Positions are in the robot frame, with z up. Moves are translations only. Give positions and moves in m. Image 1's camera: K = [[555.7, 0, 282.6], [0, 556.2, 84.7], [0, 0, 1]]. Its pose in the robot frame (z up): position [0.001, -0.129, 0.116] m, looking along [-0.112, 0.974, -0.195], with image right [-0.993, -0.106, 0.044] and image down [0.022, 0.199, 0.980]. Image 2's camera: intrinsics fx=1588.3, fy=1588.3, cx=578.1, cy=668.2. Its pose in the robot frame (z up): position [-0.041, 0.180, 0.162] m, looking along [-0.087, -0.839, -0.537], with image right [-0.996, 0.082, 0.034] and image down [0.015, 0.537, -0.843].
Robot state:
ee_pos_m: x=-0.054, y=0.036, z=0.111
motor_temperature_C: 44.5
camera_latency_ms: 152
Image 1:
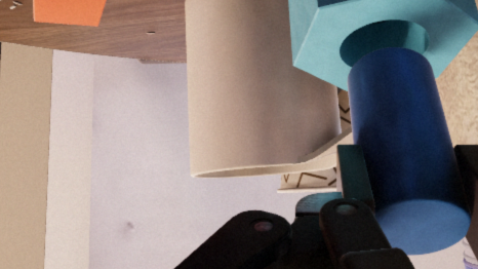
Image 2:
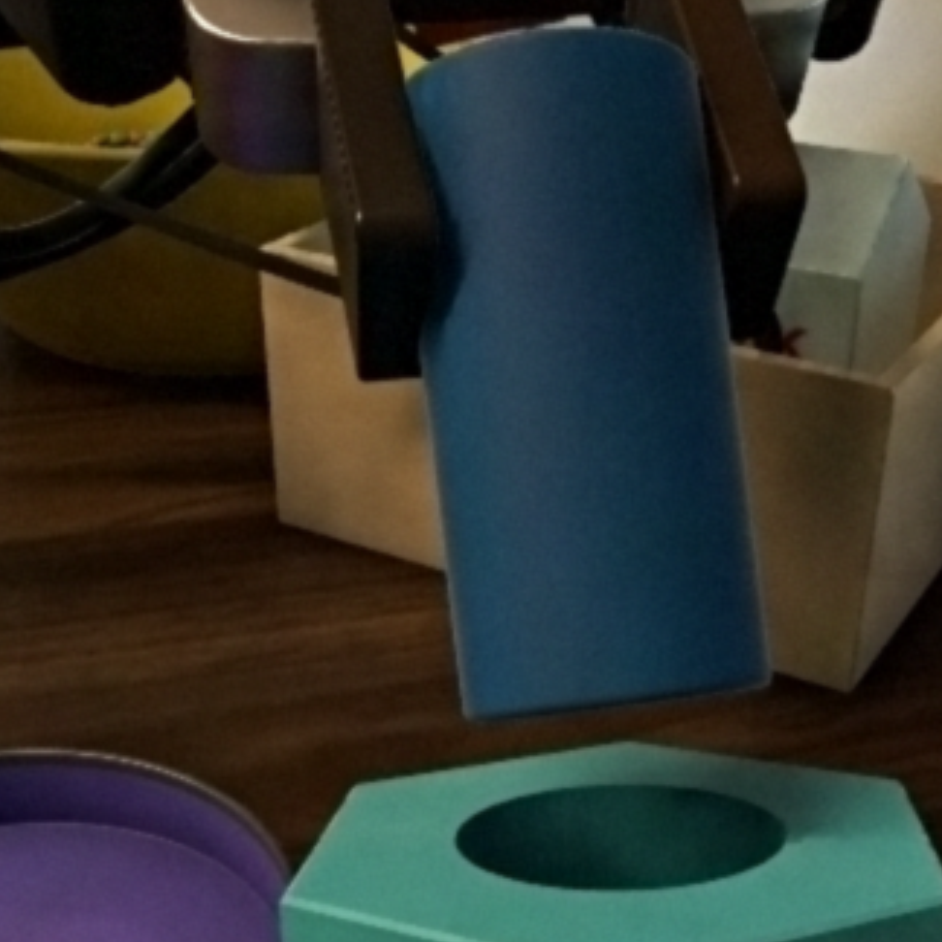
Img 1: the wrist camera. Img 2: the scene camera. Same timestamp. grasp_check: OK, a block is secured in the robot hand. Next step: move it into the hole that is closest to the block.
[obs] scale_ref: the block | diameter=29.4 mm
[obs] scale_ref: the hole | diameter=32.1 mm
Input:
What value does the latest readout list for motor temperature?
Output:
44.5 C

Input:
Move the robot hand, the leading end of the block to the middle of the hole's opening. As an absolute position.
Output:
x=-0.054, y=0.040, z=0.099

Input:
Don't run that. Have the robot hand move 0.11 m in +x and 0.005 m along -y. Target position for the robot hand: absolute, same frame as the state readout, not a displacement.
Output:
x=0.056, y=0.031, z=0.111
